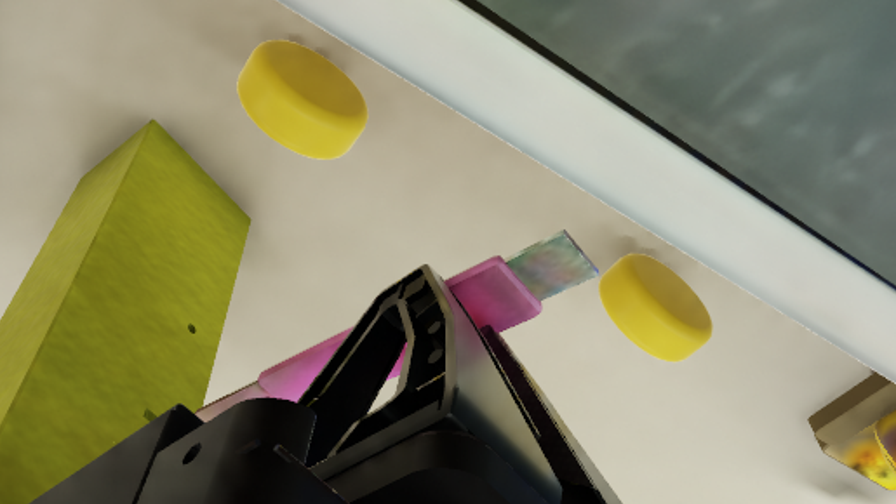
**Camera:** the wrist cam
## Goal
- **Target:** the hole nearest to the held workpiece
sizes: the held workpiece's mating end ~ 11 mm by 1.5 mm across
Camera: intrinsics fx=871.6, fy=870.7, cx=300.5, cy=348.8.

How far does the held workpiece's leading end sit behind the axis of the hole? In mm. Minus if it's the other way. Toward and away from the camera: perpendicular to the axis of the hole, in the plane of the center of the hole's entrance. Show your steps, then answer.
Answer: Leading end at [210, 424], hole at [162, 426]
Gap along the axis ≈ 12.1 mm
Pushed straight in, it lands at [178, 442]
Its miss has a component of 5.6 px away from the viewer
Scale that way ≈ 2.43 px/mm
Offset = 5.6 / 2.43 = 2.3 mm
Answer: 2.3
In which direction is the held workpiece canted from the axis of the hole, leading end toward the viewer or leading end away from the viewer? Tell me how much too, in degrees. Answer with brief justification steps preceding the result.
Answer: Leading end at [210, 424]
50 mm back along its center line: [350, 360]
If it were straight, that would be at [367, 338]
The difference has a component of 20.4 px toward the viewer
At about 1.91 px/mm, that's 20.4 / 1.91 = 10.7 mm
Its back end leans asin(10.7 / 50) = 12° that way, so its leading end points away from the viewer
Answer: away, 12°
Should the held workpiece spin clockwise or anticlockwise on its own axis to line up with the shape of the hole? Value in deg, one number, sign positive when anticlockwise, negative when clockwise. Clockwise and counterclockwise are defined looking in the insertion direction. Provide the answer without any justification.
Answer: 3
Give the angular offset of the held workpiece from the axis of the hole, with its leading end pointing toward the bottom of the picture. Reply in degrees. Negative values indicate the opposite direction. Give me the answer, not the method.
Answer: -2
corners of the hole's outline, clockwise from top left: [146, 407], [181, 435], [178, 445], [143, 416]
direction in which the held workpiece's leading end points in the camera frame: [-0.68, 0.34, 0.65]
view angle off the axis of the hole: 51°
